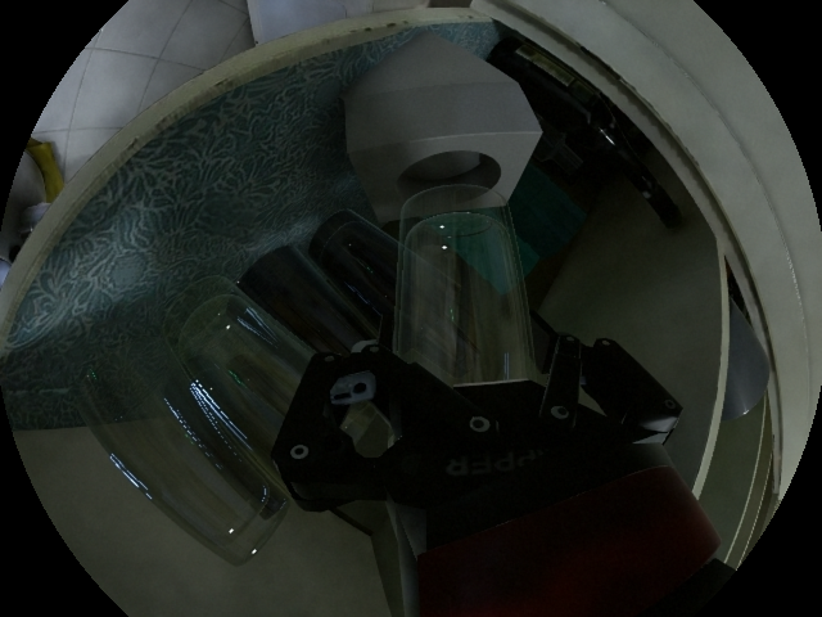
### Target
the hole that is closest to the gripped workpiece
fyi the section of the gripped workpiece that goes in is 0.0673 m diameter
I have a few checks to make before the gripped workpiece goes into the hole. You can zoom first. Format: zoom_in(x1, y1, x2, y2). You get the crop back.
zoom_in(250, 110, 610, 470)
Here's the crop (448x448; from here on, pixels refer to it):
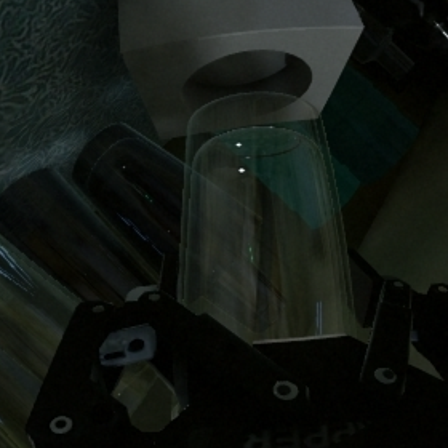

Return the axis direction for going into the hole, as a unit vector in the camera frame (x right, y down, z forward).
[-0.14, -0.98, 0.11]

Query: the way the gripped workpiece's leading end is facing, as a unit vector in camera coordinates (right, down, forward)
[-0.04, -1.00, 0.07]

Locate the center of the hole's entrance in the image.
(247, 89)

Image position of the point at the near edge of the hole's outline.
(238, 52)

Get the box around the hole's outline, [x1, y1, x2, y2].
[181, 50, 312, 119]

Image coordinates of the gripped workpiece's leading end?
(254, 119)

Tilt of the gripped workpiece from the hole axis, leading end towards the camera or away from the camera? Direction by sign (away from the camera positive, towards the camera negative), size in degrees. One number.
-1

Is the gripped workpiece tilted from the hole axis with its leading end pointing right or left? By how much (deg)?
Right, 7°

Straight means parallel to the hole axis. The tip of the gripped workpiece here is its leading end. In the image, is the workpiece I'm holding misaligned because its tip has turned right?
Yes

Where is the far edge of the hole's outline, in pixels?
(253, 117)

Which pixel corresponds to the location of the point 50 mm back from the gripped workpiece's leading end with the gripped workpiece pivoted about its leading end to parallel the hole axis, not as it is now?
(274, 221)

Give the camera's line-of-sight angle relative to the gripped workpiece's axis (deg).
66°

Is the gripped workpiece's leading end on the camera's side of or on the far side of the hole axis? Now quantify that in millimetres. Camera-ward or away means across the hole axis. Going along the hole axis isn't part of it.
Camera's side, 5.7 mm

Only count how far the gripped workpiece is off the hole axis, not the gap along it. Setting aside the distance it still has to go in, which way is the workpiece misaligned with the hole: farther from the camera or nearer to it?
Nearer

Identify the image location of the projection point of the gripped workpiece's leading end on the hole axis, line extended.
(255, 124)

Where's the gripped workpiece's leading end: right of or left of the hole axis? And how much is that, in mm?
Left, 0.1 mm

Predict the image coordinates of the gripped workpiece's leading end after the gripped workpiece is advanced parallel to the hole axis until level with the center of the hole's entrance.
(246, 84)

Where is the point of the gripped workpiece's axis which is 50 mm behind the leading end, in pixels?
(261, 223)
